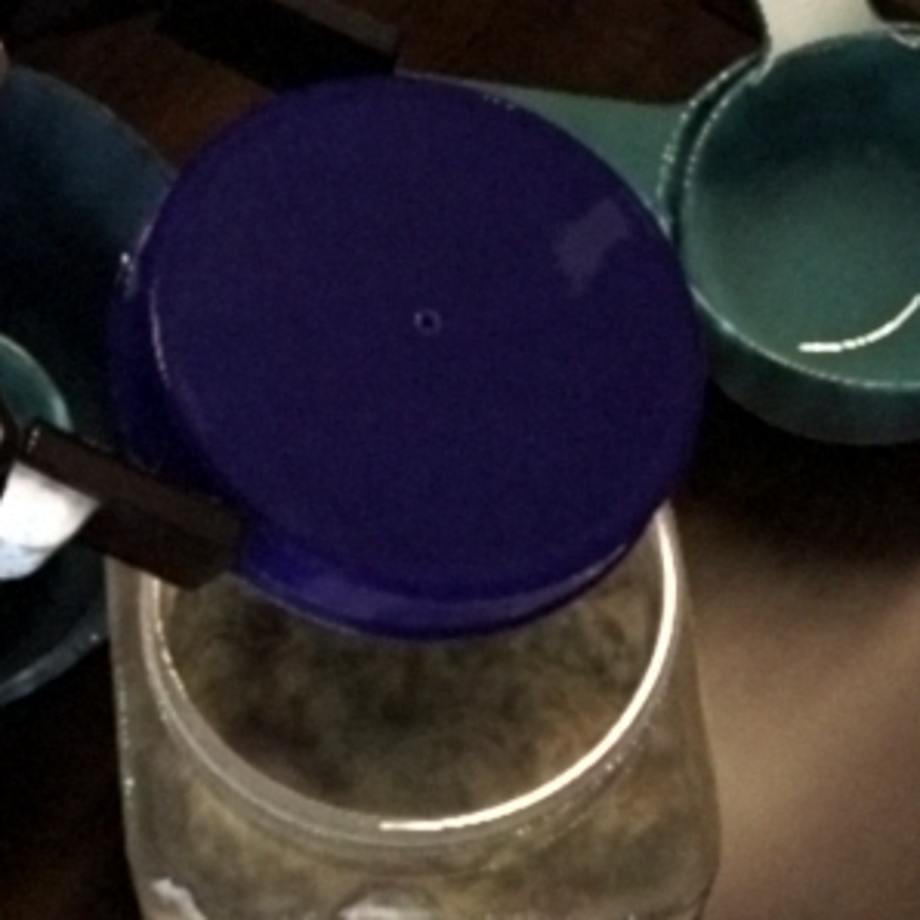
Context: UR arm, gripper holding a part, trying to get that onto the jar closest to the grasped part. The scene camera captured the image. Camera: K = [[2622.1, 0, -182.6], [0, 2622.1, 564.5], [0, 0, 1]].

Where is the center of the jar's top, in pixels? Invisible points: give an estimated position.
x=405, y=579
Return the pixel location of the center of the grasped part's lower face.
x=394, y=368
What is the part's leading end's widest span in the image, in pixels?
587
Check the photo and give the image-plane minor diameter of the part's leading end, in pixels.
504
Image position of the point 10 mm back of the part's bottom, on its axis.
x=413, y=341
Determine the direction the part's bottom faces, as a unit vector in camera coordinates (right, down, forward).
[-0.10, 0.35, 0.93]
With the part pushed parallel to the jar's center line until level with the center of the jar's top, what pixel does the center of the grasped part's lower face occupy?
x=392, y=428
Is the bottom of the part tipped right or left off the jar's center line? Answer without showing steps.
left
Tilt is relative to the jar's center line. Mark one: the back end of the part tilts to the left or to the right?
right
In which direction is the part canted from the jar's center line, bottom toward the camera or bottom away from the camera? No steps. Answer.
away
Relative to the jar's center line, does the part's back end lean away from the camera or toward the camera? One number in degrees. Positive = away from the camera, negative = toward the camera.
-2
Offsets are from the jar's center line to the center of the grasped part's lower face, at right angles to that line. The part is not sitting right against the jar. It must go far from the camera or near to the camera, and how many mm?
Near to the camera, by 27.9 mm.
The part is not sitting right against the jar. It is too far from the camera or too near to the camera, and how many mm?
Too far from the camera, by 27.9 mm.
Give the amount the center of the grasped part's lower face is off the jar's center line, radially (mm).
28.1
